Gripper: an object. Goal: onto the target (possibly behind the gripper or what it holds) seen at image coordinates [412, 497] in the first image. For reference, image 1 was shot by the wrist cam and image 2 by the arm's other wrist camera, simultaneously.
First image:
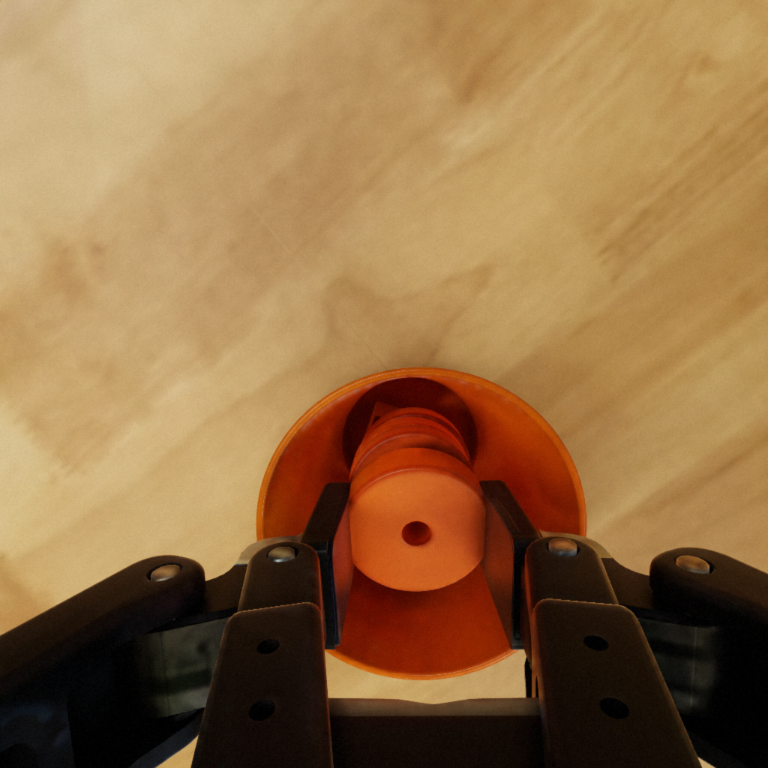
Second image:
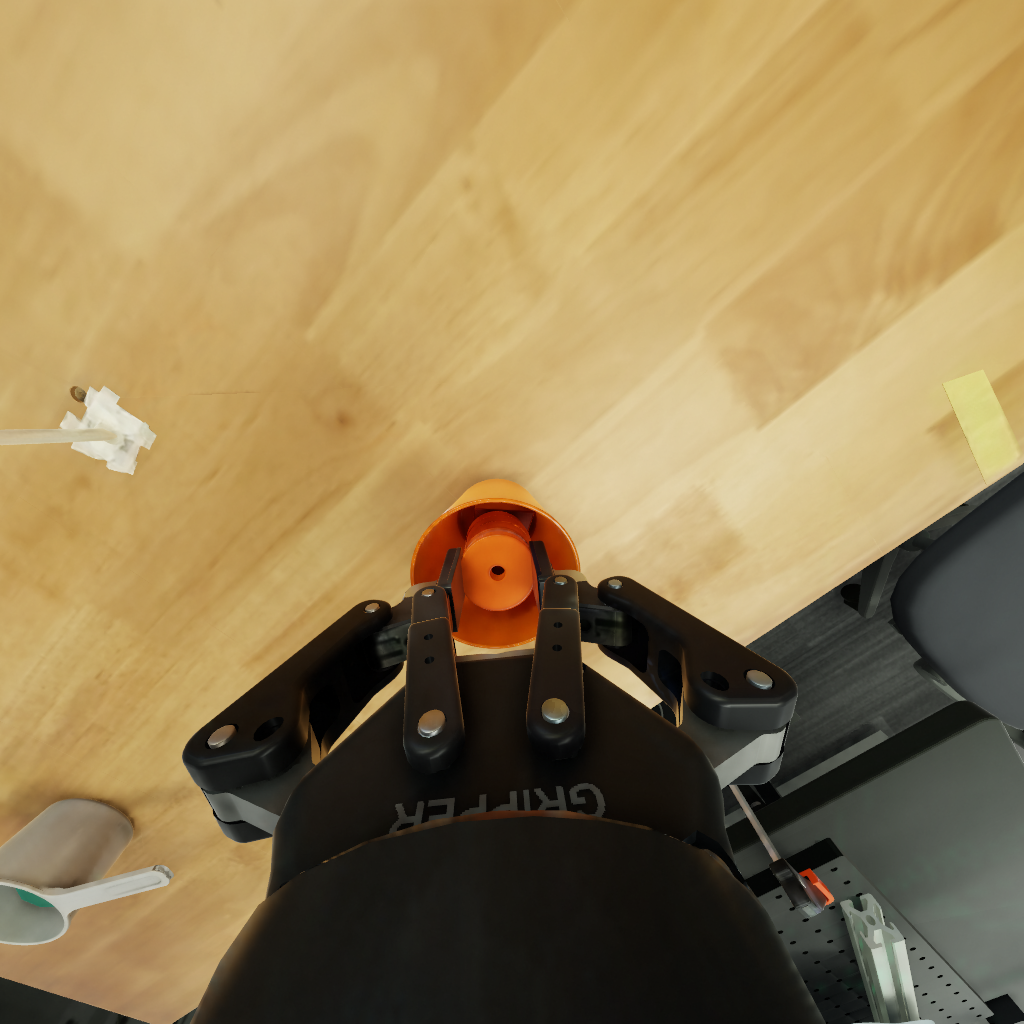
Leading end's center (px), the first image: (414, 508)
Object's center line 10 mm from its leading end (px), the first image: (415, 533)
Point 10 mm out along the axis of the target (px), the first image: (414, 512)
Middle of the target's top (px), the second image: (498, 560)
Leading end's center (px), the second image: (498, 567)
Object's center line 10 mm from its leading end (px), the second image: (498, 573)
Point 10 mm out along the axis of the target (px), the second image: (498, 570)
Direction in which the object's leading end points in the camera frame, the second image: [-0.03, -0.10, 0.99]
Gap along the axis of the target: 7.4 mm
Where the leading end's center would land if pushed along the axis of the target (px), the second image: (498, 560)
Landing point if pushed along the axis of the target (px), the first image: (413, 498)
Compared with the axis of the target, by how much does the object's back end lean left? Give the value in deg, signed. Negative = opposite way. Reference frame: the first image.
1.5
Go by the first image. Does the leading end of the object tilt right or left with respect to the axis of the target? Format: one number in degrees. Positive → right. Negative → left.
1.5
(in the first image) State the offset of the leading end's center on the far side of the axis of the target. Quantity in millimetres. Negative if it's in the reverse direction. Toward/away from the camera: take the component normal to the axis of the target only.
0.1
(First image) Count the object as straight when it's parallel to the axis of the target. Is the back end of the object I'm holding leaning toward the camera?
No.
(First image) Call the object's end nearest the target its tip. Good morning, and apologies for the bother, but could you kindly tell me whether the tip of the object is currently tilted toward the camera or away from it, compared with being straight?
Toward
